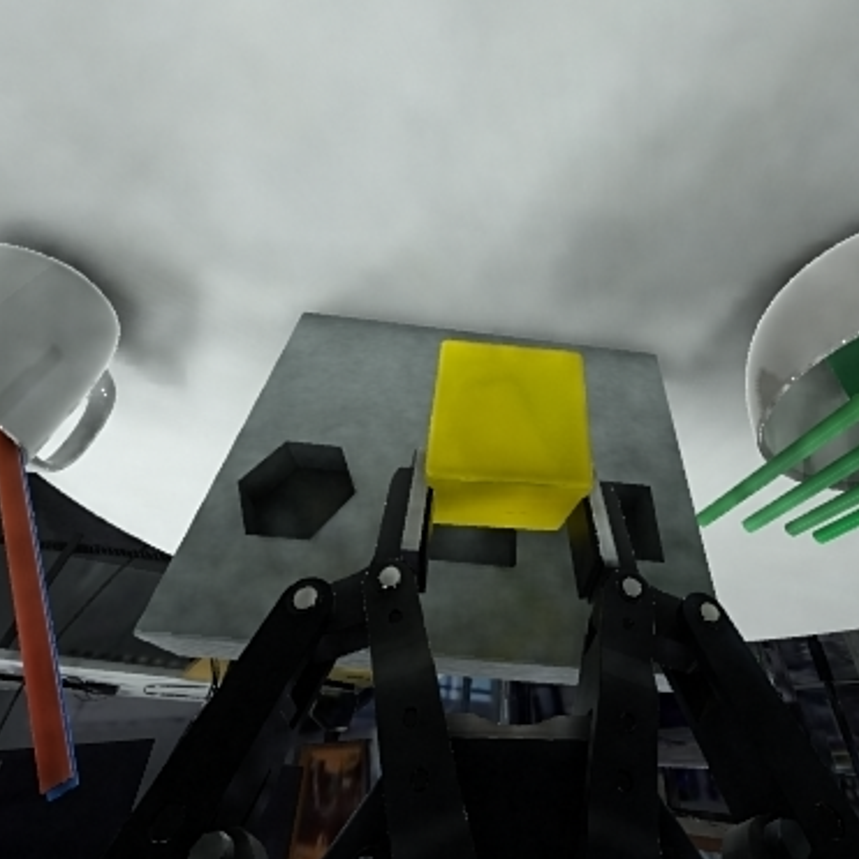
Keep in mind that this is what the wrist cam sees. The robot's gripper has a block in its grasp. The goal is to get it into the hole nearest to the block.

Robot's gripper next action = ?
Swing the block's back end 7° farther from the camera, pivoting on its leading end. Roll it 2° clockwise, as seen from its back end. Shift the block 11.8 mm left and 4.5 mm closer to the camera. Then guide it straight in.
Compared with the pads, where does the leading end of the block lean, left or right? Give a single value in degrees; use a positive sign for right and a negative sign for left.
0
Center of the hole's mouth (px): (461, 502)
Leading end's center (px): (495, 465)
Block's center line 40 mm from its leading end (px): (507, 419)
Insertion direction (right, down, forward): [-0.12, 0.67, 0.73]
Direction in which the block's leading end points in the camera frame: [-0.12, 0.57, 0.81]
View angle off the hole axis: 24°
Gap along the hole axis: 30.0 mm
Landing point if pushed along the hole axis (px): (488, 497)
